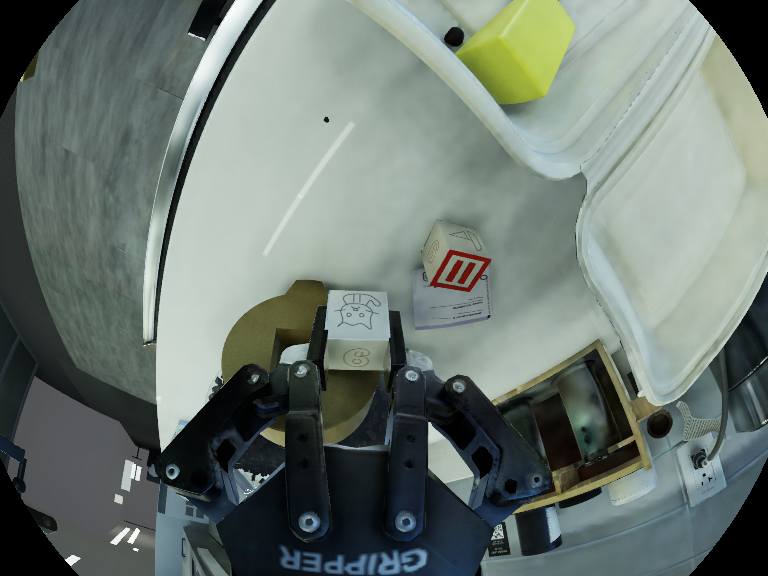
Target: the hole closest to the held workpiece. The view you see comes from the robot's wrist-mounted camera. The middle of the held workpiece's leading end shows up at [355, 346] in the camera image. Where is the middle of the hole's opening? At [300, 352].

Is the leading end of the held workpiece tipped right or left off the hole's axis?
Right
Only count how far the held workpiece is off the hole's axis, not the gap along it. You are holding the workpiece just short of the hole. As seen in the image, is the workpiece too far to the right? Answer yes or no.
Yes
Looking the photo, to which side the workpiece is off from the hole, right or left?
Right
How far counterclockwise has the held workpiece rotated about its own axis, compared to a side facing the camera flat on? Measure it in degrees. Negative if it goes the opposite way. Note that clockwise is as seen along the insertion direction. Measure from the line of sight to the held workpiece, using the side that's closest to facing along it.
2
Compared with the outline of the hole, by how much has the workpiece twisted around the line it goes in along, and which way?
Clockwise, 2°.
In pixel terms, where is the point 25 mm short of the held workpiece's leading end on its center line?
[357, 319]
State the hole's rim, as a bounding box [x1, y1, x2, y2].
[268, 328, 329, 380]
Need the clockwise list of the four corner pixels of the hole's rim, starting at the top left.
[276, 328], [329, 331], [327, 380], [268, 376]
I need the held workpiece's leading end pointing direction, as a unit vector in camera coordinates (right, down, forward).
[-0.10, 0.69, 0.72]
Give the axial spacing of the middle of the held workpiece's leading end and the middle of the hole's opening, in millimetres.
12 mm
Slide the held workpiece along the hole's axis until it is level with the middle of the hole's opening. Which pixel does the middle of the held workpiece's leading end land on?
[354, 357]
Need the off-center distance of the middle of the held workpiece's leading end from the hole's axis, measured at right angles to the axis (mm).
32 mm
